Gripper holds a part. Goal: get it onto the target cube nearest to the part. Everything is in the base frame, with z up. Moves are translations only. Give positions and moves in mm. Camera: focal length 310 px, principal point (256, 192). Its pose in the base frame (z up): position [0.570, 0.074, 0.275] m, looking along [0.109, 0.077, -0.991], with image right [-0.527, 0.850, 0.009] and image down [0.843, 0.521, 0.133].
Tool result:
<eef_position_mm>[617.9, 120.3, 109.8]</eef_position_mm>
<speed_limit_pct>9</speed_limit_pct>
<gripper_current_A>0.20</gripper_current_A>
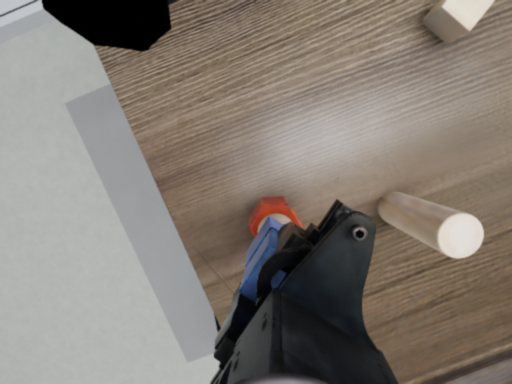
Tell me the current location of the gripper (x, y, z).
[617.9, 120.3, 109.8]
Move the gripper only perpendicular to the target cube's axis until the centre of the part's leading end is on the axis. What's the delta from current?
[-1.4, -0.7, 0.0]
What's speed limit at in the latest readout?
9%
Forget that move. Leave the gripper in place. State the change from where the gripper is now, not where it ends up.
[0.0, 0.0, 0.0]
